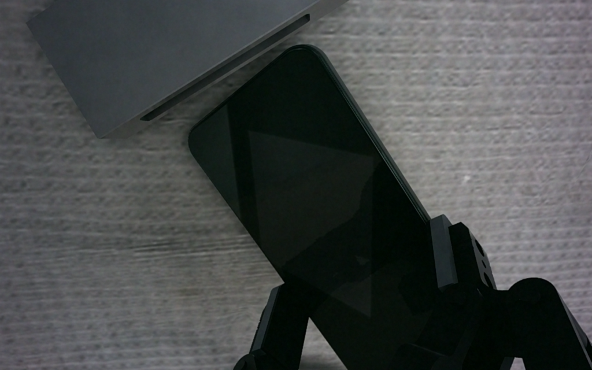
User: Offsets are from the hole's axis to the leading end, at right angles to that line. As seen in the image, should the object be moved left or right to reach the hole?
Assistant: Left

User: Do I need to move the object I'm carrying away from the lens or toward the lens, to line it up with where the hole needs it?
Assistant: I need to move it toward the lens.

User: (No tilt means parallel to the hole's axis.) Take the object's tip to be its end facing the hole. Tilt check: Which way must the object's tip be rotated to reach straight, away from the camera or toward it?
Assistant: The tip must be rotated 4° away from the camera.

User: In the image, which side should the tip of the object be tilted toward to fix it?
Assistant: Right
